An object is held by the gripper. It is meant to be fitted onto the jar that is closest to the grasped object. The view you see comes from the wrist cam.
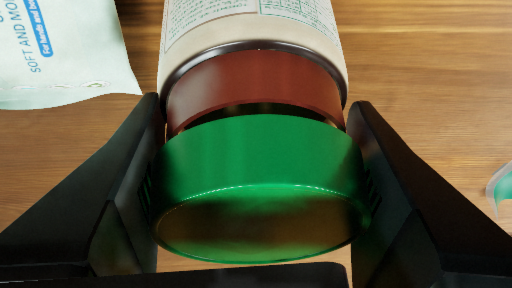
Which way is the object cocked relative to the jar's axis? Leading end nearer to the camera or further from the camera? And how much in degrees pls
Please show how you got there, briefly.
Leading end at (257, 172)
20 mm back along its center line: (260, 231)
If it were straight, that would be at (261, 230)
The difference has a component of 0.8 px further from the camera
At about 1.26 px/mm, that's 0.8 / 1.26 = 0.6 mm
Its tail end leans asin(0.6 / 20) = 2° that way, so its leading end points nearer to the camera
Final answer: 2° nearer
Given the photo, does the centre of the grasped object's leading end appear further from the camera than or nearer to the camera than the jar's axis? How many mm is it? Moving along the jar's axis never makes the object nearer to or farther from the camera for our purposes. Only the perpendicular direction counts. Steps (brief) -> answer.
Leading end at (257, 172), jar at (257, 155)
Gap along the axis ≈ 5.0 mm
Pushed straight on, it lands at (256, 159)
Its miss has a component of 3.8 px further from the camera
Scale that way ≈ 1.57 px/mm
Offset = 3.8 / 1.57 = 2.4 mm
Final answer: 2.4 mm further
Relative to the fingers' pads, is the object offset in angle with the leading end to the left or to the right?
Left
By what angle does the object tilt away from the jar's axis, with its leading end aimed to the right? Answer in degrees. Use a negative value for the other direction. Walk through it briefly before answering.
Leading end at (257, 172)
20 mm back along its center line: (260, 231)
If it were straight, that would be at (261, 230)
The difference has a component of 1.1 px to the left
At about 3.32 px/mm, that's 1.1 / 3.32 = 0.3 mm
Its tail end leans asin(0.3 / 20) = 1° that way, so its leading end points to the right
Final answer: 1
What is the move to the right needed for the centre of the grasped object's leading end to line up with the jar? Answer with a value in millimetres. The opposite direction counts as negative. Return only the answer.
0.4
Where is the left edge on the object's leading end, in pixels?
(154, 178)
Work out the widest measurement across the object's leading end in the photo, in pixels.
211
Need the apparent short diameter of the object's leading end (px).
98
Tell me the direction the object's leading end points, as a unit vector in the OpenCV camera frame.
[-0.05, -0.86, 0.51]
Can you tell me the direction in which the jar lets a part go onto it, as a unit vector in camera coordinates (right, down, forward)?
[-0.06, -0.84, 0.54]
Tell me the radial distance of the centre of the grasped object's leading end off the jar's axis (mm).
2.4
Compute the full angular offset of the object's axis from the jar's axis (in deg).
2
